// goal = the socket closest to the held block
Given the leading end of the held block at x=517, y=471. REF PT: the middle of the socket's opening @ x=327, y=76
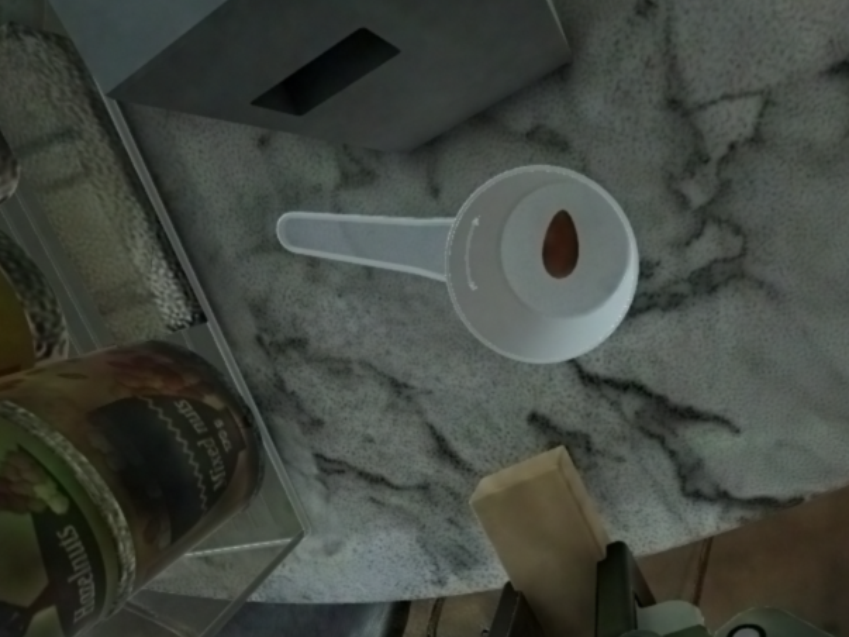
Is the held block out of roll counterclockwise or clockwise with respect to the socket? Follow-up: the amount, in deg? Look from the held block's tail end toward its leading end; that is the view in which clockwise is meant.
6° clockwise

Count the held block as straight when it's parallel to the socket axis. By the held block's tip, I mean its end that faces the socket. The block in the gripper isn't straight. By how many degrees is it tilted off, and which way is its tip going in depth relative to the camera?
6°, tip away from the camera

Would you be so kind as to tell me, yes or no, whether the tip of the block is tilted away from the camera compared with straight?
Yes

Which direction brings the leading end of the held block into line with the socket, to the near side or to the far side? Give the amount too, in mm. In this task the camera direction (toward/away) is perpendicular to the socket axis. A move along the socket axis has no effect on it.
10 mm to the near side

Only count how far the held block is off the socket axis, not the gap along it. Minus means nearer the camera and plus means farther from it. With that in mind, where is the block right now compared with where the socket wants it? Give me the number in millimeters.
+10 mm

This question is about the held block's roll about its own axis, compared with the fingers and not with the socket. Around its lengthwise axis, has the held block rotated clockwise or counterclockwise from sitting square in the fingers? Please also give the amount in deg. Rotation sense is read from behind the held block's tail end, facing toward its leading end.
0°

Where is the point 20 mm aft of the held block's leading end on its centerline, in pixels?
x=551, y=540

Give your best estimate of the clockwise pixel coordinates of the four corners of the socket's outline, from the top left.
x=247, y=103, x=362, y=26, x=402, y=51, x=300, y=116

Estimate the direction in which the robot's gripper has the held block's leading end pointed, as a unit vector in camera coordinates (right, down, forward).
[-0.43, -0.89, -0.14]

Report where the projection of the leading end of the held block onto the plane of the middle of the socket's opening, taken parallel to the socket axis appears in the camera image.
x=336, y=97

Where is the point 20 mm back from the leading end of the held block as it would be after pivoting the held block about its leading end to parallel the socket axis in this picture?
x=549, y=538

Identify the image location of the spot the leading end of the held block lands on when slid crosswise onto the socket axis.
x=525, y=486

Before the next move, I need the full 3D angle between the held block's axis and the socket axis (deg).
6
